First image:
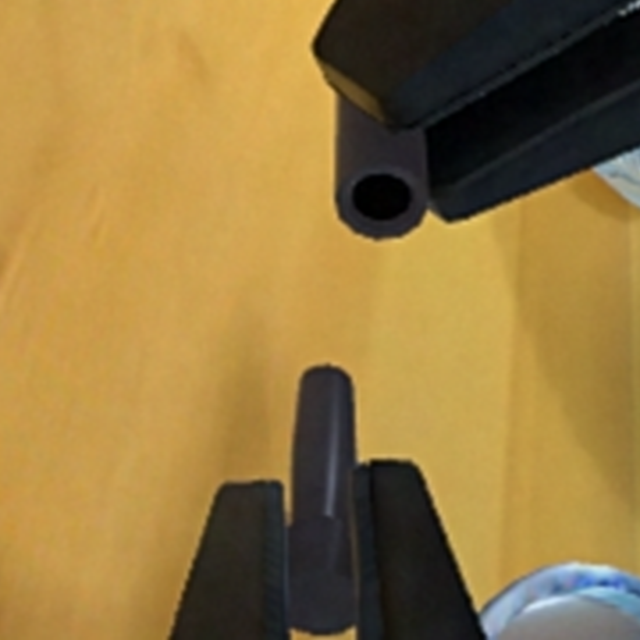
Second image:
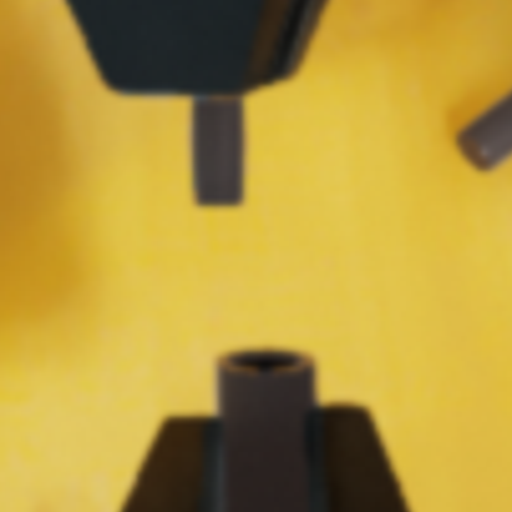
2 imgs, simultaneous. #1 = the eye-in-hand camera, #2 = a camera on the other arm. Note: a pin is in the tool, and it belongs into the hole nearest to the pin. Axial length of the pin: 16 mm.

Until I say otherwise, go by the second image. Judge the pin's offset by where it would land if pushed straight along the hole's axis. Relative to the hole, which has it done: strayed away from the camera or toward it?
away

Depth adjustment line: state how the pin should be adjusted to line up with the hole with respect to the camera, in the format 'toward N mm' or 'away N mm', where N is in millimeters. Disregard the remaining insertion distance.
toward 7.2 mm

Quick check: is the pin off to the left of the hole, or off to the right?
It's off to the left.

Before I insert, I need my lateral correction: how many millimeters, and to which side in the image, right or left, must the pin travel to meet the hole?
3.8 mm, right
